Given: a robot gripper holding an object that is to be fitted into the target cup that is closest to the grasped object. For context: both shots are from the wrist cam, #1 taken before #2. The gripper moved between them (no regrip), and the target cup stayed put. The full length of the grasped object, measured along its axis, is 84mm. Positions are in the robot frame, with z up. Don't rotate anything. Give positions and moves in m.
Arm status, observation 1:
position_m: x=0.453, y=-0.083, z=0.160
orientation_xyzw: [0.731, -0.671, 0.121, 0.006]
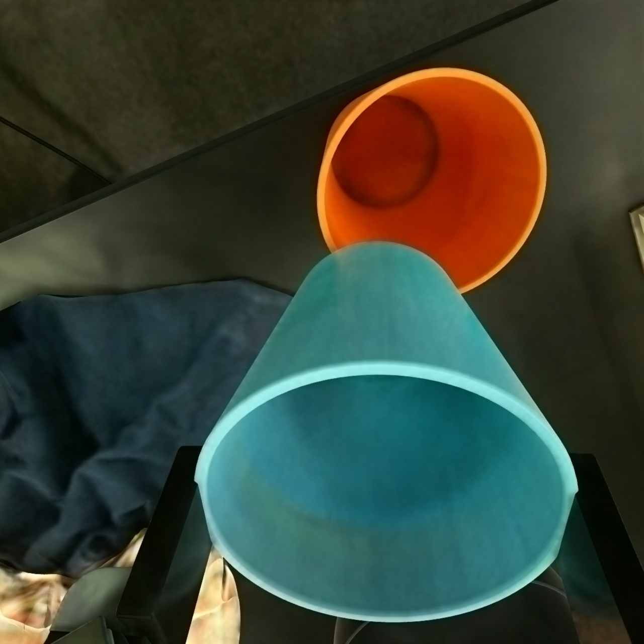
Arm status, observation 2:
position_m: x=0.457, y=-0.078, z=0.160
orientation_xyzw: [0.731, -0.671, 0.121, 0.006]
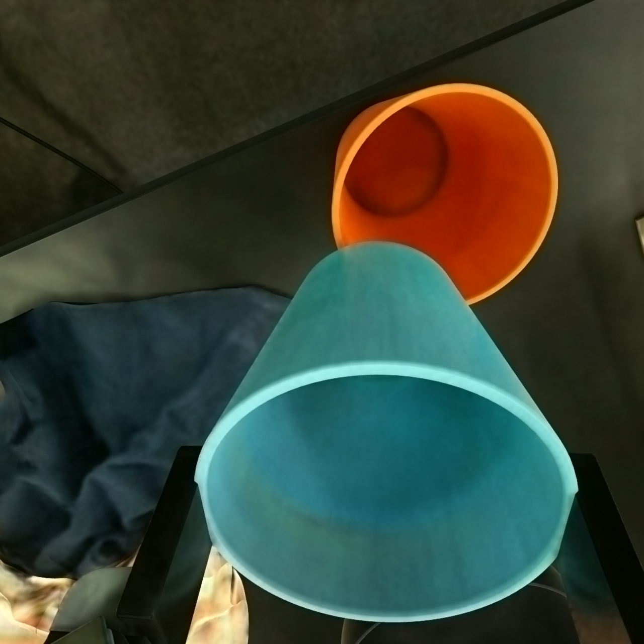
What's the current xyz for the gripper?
x=0.457, y=-0.078, z=0.160
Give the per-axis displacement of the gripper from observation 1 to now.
x=0.004, y=0.005, z=0.000
